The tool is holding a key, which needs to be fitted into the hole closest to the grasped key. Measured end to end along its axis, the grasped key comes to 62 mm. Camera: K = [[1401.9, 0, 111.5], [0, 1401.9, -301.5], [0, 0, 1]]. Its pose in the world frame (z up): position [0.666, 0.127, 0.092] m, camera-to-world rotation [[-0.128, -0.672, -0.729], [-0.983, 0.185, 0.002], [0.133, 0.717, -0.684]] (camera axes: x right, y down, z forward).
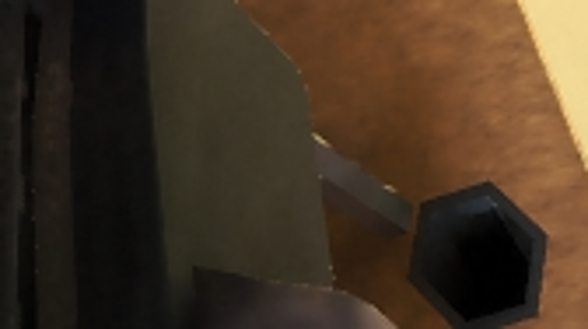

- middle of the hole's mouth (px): (476,257)
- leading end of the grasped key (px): (391,215)
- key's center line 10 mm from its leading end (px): (342,182)
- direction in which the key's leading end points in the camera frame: [0.54, 0.52, 0.66]
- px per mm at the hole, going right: 11.7
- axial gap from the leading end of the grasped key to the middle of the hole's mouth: 1.6 mm
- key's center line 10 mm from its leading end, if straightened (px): (360,175)
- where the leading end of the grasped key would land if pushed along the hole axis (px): (395,221)

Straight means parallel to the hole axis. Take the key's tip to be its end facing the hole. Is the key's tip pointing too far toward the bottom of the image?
No

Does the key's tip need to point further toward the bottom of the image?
Yes

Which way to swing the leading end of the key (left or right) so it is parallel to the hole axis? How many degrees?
9° left

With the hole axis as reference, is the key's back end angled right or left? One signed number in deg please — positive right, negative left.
-9

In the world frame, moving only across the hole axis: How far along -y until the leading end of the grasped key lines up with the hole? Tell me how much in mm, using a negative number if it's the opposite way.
+5.7

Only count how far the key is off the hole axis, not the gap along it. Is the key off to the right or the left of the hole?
It's off to the left.

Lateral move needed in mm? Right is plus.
6.5 mm

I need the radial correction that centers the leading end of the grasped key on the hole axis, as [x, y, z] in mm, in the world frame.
[1.7, -5.7, 4.9]

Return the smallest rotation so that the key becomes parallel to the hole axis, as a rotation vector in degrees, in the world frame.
[0, 1, -9]

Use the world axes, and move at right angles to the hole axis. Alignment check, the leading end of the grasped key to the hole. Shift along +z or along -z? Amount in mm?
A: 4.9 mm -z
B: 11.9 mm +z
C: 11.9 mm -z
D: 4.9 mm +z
D

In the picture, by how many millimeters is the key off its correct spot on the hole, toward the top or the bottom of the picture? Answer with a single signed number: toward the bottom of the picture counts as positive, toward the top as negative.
-4.0 mm

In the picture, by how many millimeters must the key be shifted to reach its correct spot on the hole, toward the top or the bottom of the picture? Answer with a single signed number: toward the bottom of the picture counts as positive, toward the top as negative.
+4.0 mm
